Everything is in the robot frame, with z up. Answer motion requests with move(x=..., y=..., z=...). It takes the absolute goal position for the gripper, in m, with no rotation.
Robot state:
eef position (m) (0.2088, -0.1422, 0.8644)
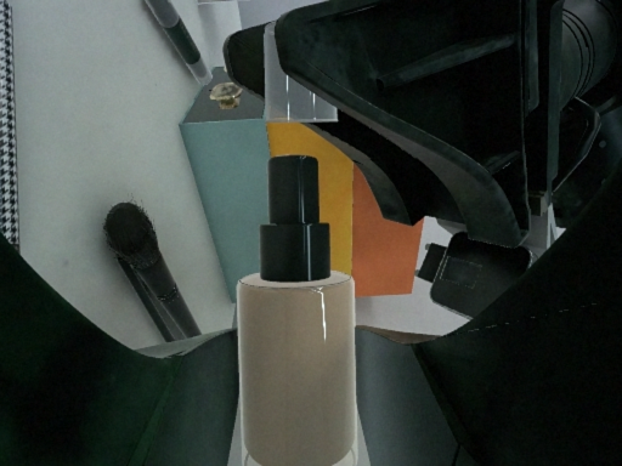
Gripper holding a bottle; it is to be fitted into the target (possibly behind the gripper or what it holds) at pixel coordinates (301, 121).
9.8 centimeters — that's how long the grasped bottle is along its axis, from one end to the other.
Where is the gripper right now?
(0.2088, -0.1422, 0.8644)
